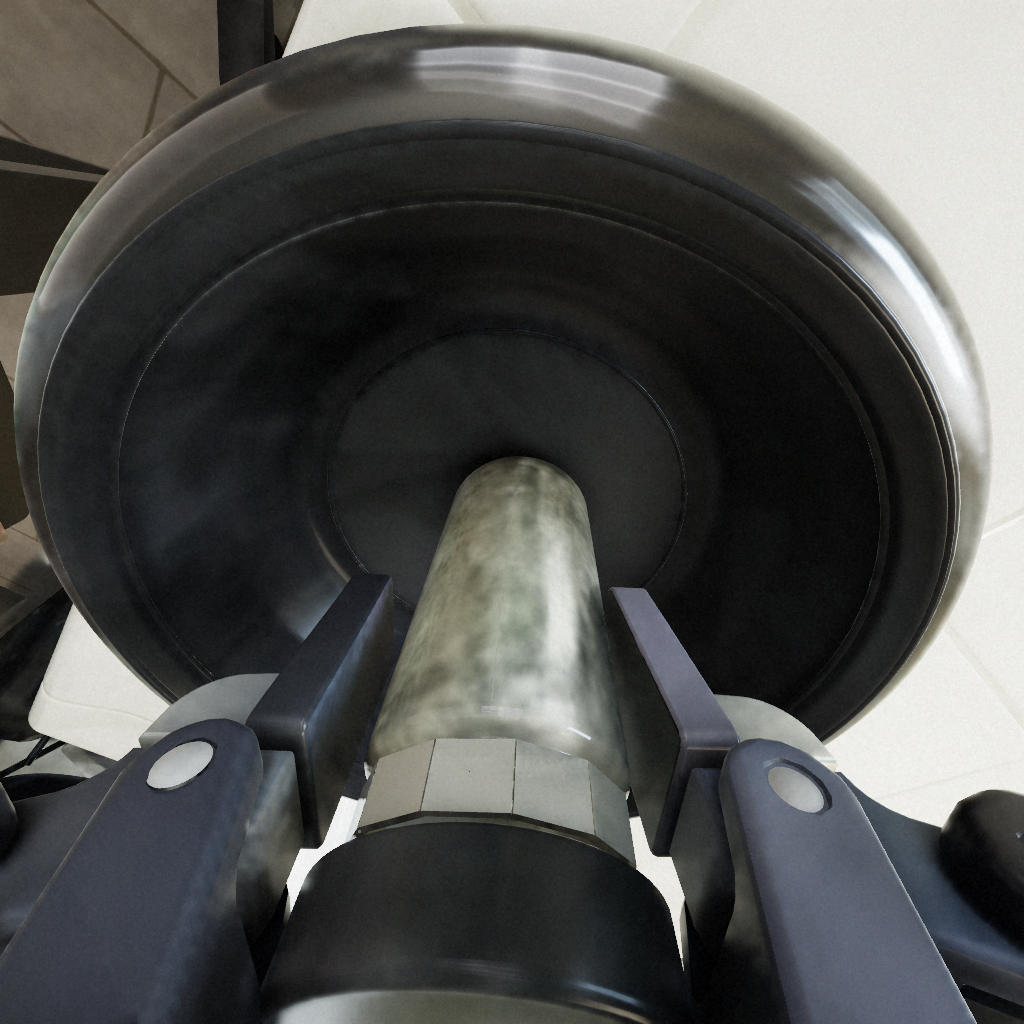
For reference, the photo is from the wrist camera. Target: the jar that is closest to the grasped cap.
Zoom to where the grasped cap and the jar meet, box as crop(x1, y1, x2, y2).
crop(210, 444, 790, 1024)
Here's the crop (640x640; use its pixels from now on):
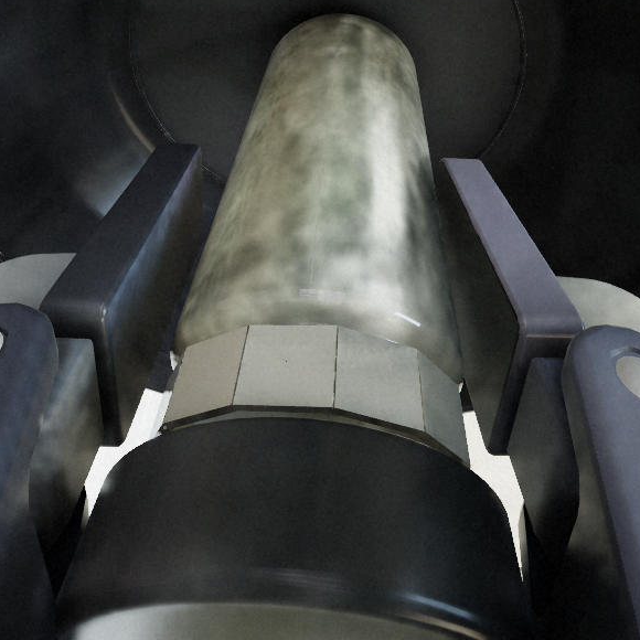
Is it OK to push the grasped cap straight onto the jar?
Not yet. Swing the grasped cap's back end 6 degrees to the far side, pivoting on its leading end. Then guide it straight on.
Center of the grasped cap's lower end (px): [303, 524]
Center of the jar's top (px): [307, 475]
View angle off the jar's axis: 75 degrees
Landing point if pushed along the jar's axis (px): [307, 475]
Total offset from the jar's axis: 0.1 mm
